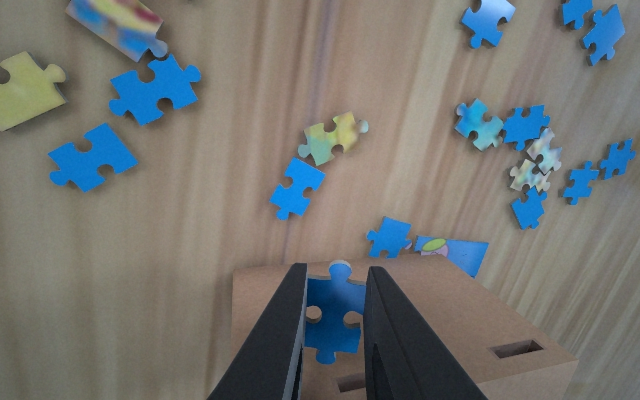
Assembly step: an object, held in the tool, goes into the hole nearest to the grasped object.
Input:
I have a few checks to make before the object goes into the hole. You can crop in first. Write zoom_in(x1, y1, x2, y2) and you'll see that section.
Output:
zoom_in(200, 120, 480, 400)
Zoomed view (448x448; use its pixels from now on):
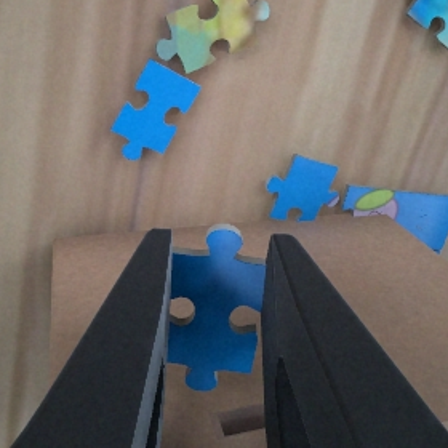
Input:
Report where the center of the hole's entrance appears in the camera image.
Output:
x=269, y=414
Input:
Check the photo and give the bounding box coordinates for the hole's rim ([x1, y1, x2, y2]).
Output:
[216, 394, 322, 436]
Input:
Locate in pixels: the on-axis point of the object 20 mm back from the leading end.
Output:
x=216, y=284
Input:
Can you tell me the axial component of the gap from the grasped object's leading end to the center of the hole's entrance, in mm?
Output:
4.9
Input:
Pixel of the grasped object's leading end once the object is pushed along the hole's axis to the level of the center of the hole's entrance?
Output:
x=197, y=409
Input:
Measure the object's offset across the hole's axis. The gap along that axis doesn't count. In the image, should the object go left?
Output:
No
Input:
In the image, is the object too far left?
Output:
Yes
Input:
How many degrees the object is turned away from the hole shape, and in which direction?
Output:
18° clockwise
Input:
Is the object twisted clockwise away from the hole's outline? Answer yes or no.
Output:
Yes
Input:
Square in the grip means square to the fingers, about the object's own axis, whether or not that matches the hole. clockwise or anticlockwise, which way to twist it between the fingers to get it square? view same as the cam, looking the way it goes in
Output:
anticlockwise
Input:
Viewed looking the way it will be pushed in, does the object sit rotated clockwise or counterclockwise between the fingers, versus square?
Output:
clockwise
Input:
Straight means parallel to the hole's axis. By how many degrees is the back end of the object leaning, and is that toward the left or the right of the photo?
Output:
3°, toward the right.
